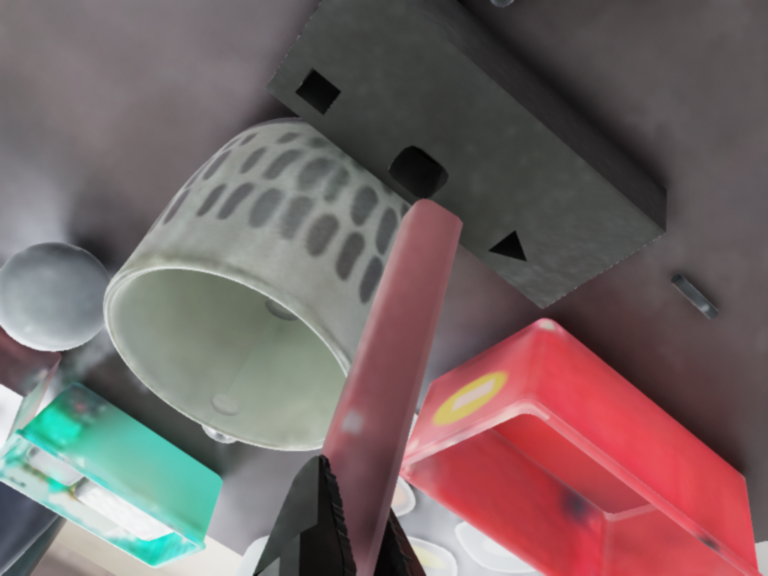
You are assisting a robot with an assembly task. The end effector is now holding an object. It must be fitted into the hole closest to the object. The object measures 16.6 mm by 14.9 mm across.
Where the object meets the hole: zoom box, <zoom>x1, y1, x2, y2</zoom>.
<zoom>270, 10, 610, 350</zoom>
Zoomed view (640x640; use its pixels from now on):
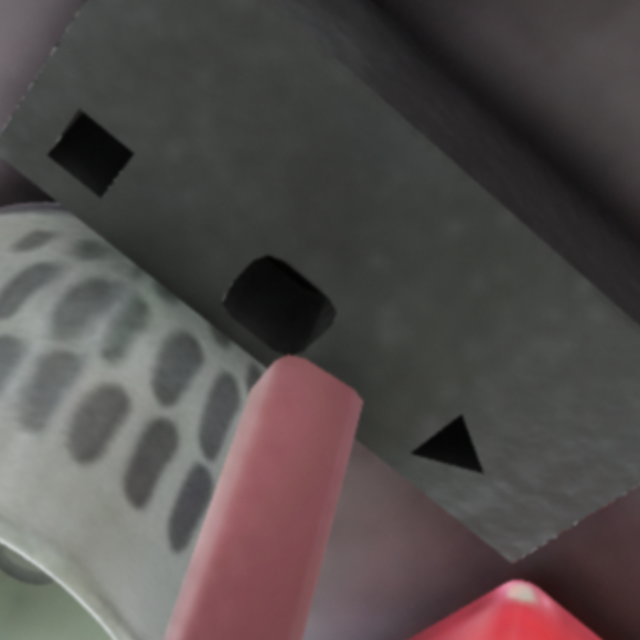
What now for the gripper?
Swing the object's back end 4 deg to the left, pivoting on its leading end. Turn it 5 deg clockwise, as seen from its back end. Move the object 10.8 mm to the left and 7.1 mm further from the camera. Then guide it straight in.
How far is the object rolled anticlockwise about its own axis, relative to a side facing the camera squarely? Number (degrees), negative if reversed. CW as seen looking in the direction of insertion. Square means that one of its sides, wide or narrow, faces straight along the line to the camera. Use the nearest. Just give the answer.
-20
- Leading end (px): x=305, y=401
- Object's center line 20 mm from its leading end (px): x=279, y=484
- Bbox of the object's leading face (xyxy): [250, 355, 361, 445]
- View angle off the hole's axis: 37 deg
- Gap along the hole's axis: 29.7 mm
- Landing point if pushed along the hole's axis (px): x=346, y=302
